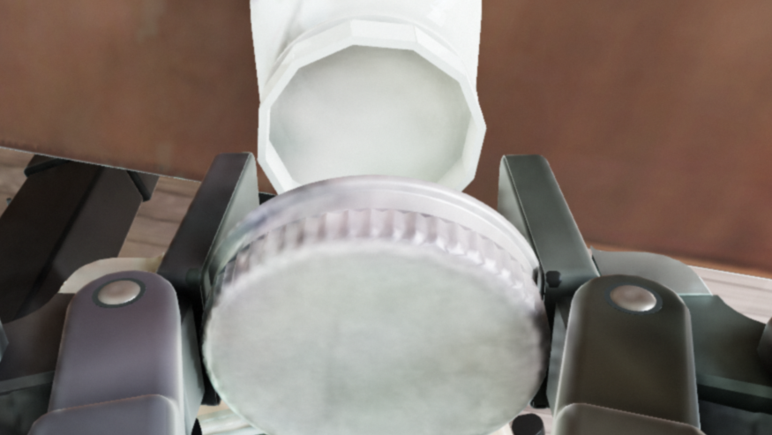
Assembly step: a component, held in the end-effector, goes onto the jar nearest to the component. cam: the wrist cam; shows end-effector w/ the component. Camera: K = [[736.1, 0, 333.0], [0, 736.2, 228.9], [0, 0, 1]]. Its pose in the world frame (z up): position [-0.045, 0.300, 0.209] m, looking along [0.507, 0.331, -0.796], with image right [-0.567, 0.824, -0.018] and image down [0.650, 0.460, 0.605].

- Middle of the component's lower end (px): x=372, y=307
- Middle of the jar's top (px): x=369, y=144
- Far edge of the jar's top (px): x=373, y=234
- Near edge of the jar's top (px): x=365, y=35
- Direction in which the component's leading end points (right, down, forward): [0.04, -0.66, 0.75]
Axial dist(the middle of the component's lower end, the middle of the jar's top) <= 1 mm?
No
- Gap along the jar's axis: 36 mm
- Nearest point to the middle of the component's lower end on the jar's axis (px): x=375, y=286
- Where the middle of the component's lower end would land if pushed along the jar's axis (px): x=367, y=163
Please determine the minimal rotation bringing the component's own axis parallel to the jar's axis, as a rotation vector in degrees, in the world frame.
[1, -4, 0]
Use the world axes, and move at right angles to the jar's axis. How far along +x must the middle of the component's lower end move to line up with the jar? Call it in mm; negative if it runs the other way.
-3
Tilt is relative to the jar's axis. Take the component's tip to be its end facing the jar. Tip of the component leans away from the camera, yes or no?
No
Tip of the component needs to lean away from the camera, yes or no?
Yes
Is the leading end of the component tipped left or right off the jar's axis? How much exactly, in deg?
Right, 1°
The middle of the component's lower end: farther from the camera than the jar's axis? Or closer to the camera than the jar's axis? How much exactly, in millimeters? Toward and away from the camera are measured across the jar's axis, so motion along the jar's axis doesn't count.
Farther, 4 mm
